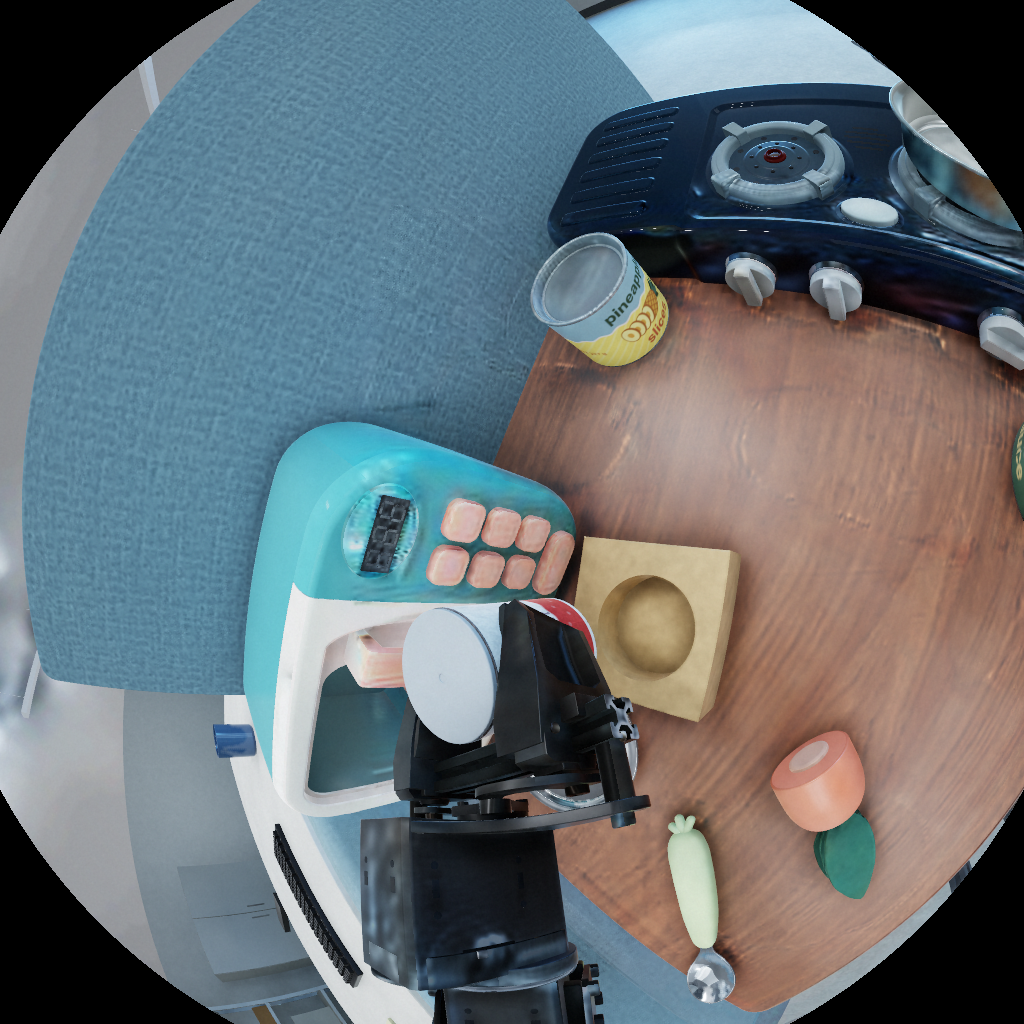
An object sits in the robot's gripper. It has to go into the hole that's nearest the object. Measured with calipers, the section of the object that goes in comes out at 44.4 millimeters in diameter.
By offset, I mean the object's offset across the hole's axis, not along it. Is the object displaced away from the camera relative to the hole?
Yes
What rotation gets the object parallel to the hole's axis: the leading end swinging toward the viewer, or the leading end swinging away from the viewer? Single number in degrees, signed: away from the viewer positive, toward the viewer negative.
-2
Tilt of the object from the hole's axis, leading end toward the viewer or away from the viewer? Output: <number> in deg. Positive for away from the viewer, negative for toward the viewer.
2
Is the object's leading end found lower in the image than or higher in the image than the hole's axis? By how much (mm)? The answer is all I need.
lower, 1.2 mm
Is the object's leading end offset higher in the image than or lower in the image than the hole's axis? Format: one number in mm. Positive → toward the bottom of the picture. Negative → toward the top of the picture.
1.2
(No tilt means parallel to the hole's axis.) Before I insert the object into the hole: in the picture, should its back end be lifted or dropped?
Lifted
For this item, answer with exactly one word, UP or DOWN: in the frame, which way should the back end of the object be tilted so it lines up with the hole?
UP
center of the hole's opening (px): (643, 628)
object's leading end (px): (552, 648)
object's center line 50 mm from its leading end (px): (464, 672)
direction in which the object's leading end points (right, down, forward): [0.65, 0.10, 0.75]
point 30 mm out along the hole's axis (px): (612, 635)
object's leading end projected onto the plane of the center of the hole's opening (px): (595, 641)
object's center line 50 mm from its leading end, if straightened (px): (460, 661)
